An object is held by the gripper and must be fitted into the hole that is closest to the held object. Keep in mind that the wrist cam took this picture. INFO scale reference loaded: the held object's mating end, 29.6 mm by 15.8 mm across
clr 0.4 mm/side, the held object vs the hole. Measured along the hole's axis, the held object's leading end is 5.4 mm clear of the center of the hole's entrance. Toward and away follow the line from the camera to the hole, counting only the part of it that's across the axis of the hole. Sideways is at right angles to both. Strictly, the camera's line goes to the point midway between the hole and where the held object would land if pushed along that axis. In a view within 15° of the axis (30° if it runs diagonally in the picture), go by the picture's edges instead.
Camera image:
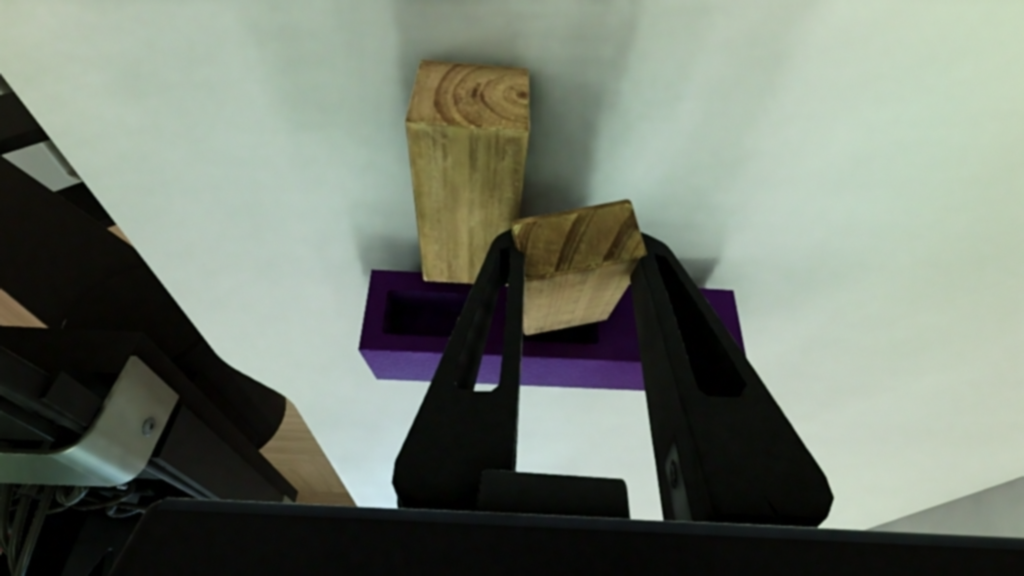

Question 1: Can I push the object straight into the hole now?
No. Tilt the object's rear end 2° to the right and 10° further from the camera, pivoting on its leading end. Roll it 12° clockwise, as seen from its rear end. Move the object 3.1 mm nearer to the camera. Then slide it straight in.
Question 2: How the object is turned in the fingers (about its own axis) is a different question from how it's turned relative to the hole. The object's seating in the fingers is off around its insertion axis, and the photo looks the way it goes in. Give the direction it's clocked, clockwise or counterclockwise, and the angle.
counterclockwise, 13°
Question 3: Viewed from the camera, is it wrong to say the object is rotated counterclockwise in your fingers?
No
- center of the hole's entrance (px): [555, 320]
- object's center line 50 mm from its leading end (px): [575, 253]
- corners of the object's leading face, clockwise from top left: [515, 293], [596, 277], [608, 320], [523, 336]
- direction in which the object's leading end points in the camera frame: [0.02, 0.31, 0.95]
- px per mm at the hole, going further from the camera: 2.6
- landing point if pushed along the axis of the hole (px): [558, 312]
